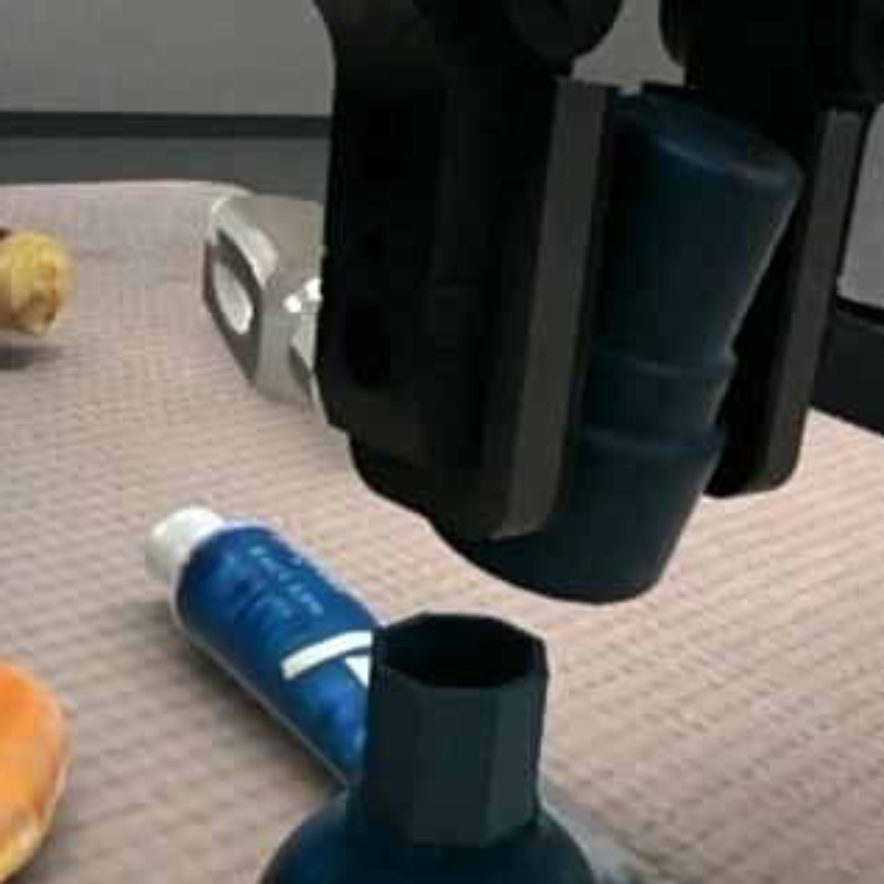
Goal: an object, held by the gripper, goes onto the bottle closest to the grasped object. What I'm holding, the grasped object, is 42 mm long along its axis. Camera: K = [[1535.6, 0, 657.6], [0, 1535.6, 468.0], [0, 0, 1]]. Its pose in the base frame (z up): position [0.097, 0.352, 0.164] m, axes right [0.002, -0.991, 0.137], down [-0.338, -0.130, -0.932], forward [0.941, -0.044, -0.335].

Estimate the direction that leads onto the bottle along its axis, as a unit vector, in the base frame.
[0.00, 0.00, -1.00]

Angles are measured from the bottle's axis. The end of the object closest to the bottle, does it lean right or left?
It leans left.

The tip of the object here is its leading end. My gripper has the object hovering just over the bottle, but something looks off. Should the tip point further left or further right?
Further right.

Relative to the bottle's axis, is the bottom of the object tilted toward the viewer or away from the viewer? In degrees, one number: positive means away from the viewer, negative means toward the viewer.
9.2

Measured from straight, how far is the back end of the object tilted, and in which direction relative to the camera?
9.2°, toward the camera

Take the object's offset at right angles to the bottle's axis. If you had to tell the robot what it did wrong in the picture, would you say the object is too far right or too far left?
I'd say it's too far right.

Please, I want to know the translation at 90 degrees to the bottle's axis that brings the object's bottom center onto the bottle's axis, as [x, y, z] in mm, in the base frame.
[2.7, 6.7, 0.0]

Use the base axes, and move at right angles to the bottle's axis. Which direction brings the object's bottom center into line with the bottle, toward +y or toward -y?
+y

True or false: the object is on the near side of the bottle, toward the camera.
True

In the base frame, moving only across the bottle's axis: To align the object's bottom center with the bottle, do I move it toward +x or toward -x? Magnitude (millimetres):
+x, 2.7 mm
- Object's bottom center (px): (541, 531)
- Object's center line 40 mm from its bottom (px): (690, 149)
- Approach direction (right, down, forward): [-0.14, 0.93, 0.33]
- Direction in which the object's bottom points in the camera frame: [-0.35, 0.82, 0.45]
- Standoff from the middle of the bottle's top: 15.2 mm
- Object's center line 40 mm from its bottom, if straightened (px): (592, 110)
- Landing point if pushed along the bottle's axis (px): (524, 672)
